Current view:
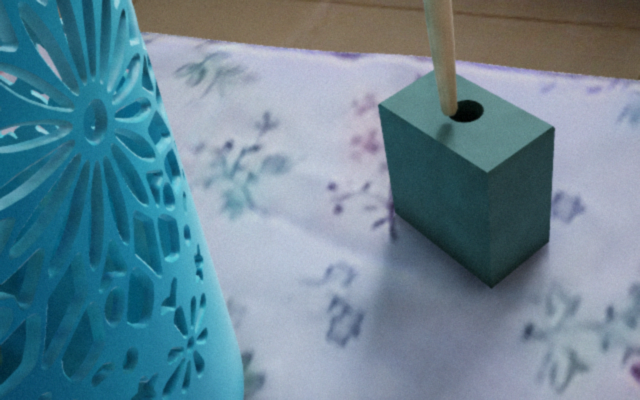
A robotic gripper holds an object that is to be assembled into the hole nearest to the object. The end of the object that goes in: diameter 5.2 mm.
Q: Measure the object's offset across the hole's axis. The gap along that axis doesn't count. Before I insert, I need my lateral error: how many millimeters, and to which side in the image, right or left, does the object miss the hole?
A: 3.6 mm, left

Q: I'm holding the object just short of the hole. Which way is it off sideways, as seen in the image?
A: Left.

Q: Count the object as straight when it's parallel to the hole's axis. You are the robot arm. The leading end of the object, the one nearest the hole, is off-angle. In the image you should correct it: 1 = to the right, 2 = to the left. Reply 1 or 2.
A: 2

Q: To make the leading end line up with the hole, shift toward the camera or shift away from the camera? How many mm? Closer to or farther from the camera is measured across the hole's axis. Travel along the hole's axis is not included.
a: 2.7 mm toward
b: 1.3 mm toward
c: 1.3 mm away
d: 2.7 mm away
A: d

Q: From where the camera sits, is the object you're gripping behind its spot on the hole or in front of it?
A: In front

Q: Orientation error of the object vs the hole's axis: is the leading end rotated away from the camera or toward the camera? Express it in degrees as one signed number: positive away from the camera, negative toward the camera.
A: -6
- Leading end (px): [449, 112]
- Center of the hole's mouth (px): [465, 111]
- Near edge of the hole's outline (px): [466, 122]
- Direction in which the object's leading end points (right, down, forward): [0.20, 0.77, 0.60]
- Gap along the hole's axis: 2.1 mm
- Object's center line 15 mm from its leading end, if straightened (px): [445, 58]
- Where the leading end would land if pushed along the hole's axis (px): [450, 120]
